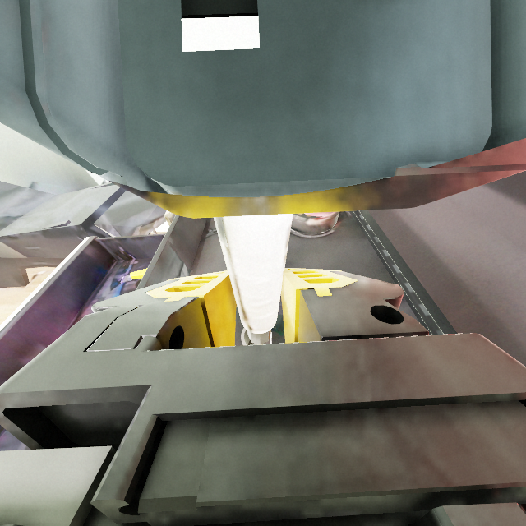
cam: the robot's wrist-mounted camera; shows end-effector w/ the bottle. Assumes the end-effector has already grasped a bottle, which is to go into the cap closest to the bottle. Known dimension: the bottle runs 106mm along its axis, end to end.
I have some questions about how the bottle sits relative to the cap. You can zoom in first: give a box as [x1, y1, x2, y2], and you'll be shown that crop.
[210, 280, 310, 380]
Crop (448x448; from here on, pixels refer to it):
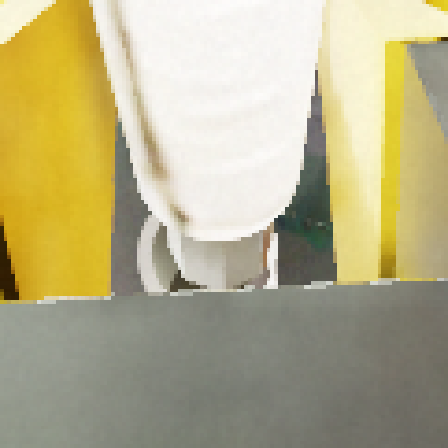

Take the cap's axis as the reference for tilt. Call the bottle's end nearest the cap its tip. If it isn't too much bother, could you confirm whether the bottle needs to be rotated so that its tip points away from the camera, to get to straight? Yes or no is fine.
Yes

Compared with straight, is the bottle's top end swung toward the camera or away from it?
The top end is swung away from the camera.

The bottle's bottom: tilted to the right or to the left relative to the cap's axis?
Left
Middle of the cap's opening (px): (206, 249)
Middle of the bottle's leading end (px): (221, 241)
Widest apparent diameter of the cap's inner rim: 114 px
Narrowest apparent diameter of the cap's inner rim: 108 px
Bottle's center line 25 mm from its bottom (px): (217, 157)
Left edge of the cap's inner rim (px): (151, 263)
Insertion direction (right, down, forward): [0.06, 0.67, 0.74]
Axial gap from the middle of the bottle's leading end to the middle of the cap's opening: 2.1 mm
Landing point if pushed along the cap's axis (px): (222, 246)
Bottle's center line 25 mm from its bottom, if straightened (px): (208, 173)
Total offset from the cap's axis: 2.6 mm
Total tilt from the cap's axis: 7°
